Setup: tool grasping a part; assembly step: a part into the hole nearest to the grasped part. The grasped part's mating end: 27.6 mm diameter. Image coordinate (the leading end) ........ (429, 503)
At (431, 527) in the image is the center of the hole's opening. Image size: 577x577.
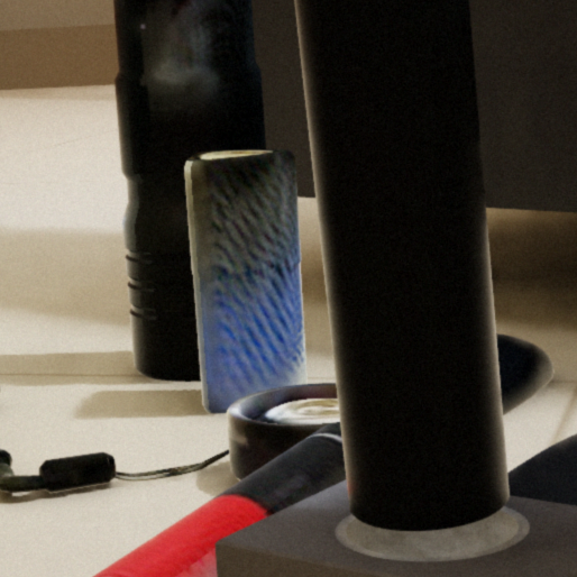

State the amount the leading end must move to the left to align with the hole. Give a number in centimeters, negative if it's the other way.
-0.02
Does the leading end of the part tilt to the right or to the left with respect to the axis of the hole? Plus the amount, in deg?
Right, 3°
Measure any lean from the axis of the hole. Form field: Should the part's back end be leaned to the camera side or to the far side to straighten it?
The back end should be leaned 2° to the far side.
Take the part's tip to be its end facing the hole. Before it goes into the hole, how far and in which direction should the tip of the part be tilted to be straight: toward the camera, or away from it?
2° toward the camera
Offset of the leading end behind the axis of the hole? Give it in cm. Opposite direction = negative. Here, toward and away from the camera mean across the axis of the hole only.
+0.03
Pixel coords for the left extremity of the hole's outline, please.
(346, 530)
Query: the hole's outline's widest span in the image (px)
172 px
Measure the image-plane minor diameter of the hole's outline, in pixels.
56 px
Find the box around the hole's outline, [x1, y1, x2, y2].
[346, 501, 518, 557]
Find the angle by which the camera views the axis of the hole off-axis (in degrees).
71°
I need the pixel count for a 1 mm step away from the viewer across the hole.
1.9
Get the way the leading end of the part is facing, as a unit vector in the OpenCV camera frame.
[0.12, 0.96, 0.25]
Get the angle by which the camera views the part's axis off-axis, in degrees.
70°
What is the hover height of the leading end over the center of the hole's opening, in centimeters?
0.44 cm
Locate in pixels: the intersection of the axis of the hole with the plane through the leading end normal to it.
(430, 503)
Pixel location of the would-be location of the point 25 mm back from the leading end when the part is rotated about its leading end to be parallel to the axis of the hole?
(423, 362)
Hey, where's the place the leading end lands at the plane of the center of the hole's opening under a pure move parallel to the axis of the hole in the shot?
(430, 527)
